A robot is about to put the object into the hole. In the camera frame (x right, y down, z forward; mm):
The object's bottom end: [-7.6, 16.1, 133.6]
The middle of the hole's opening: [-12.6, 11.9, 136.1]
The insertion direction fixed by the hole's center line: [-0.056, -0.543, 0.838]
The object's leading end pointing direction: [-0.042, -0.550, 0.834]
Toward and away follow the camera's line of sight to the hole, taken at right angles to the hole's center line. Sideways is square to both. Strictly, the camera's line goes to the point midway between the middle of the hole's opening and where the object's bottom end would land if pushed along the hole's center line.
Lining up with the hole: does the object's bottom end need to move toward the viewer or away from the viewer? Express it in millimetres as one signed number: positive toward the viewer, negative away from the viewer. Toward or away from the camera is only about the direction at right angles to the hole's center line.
2
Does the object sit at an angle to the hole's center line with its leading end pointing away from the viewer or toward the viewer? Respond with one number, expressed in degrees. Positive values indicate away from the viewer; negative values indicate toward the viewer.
0
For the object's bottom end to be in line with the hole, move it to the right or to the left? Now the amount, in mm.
left, 5 mm
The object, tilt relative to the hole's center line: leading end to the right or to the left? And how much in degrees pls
right, 1 deg
